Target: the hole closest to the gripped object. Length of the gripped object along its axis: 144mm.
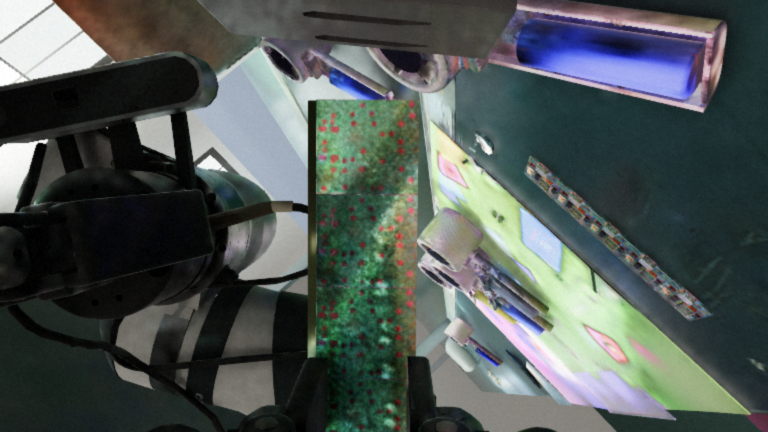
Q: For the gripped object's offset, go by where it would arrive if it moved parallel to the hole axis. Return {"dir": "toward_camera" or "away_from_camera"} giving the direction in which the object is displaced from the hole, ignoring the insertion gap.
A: {"dir": "toward_camera"}
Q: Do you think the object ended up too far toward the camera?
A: Yes
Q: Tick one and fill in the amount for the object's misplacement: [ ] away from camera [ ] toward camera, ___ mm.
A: Toward camera, 3 mm
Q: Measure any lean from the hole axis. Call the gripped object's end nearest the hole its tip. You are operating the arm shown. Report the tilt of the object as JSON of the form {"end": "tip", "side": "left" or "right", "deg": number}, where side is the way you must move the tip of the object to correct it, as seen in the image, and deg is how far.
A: {"end": "tip", "side": "right", "deg": 6}
